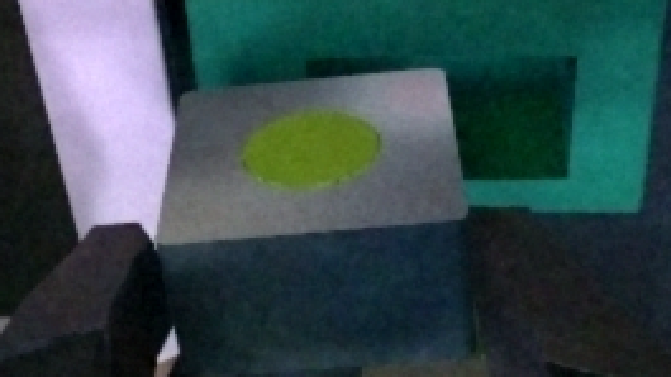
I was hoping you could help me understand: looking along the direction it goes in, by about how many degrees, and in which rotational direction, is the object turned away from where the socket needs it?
3° counterclockwise
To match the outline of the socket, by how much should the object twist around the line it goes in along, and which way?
Clockwise, 3°.
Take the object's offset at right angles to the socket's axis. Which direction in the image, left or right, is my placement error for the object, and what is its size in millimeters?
Left, 18 mm
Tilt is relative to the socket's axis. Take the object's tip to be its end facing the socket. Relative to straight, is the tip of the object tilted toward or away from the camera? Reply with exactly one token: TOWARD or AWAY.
AWAY
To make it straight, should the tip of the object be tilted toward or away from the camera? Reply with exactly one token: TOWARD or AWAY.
TOWARD
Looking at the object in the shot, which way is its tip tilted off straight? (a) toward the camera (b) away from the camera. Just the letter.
b
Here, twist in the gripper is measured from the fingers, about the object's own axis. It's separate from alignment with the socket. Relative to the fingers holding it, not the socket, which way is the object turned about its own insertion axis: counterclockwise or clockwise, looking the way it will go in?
Counterclockwise
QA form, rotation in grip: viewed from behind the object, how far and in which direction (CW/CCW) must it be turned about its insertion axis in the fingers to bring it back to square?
6° CW
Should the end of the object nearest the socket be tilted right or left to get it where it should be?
right
